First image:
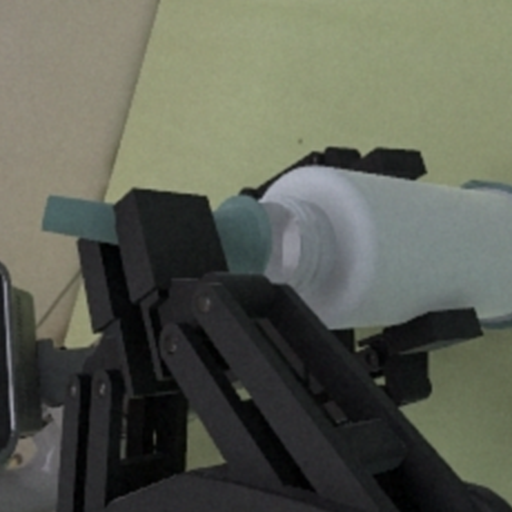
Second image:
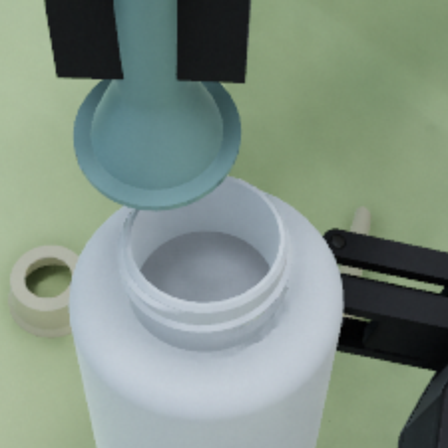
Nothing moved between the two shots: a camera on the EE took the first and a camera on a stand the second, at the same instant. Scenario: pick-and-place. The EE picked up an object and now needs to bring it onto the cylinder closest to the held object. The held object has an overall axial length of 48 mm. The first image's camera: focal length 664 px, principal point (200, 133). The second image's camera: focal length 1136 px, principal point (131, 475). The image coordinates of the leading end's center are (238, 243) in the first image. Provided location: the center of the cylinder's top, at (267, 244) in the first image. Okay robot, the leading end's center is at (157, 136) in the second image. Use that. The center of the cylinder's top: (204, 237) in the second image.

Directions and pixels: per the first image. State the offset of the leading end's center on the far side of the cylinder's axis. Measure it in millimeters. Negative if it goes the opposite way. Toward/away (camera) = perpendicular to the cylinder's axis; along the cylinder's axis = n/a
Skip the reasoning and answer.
-7.4
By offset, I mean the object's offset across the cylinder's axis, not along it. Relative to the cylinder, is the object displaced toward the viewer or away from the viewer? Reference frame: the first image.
Toward the viewer
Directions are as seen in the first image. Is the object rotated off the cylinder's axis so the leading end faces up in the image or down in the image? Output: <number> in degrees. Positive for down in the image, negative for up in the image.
4
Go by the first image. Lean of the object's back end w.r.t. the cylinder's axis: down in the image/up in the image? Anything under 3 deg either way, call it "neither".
up
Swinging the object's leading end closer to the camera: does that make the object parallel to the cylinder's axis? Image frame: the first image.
no
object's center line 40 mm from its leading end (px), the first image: (77, 217)
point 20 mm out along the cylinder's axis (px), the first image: (206, 240)
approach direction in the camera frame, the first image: [0.76, 0.15, 0.63]
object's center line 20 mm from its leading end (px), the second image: (149, 35)
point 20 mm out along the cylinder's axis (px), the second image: (203, 147)
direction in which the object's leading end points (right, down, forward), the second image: [0.06, 0.29, 0.96]
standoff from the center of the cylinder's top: 17.0 mm
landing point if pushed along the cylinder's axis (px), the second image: (162, 213)
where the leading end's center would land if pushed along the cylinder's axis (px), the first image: (289, 247)
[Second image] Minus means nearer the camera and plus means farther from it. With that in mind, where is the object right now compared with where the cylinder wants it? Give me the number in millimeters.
+4.5 mm
